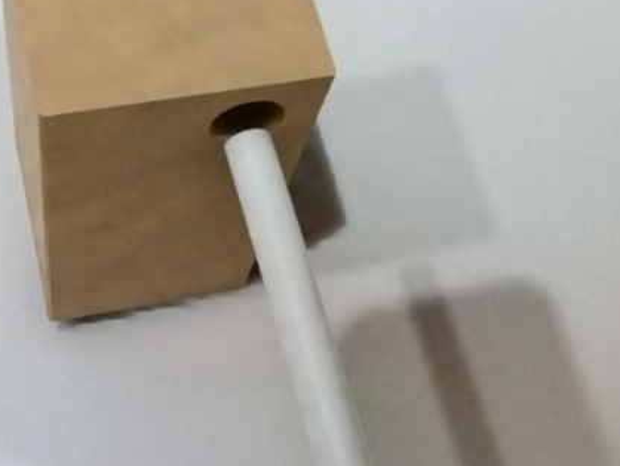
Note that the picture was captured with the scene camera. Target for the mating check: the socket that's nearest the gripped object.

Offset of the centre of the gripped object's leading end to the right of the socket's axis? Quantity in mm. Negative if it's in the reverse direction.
-0.8

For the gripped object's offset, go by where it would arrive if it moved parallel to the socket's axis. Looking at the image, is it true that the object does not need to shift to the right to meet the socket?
No

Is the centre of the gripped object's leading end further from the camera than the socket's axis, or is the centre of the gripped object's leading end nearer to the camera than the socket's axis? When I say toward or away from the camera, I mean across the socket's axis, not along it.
Further

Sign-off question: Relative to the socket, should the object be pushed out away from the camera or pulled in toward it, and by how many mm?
In toward the camera, 3.0 mm
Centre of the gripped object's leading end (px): (247, 141)
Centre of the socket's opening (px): (247, 121)
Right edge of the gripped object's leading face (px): (270, 134)
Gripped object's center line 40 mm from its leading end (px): (315, 378)
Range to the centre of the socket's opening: 16.3 cm
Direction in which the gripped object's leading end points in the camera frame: [-0.22, -0.91, 0.34]
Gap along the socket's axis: 1.8 mm
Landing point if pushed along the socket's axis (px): (244, 131)
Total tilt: 1°
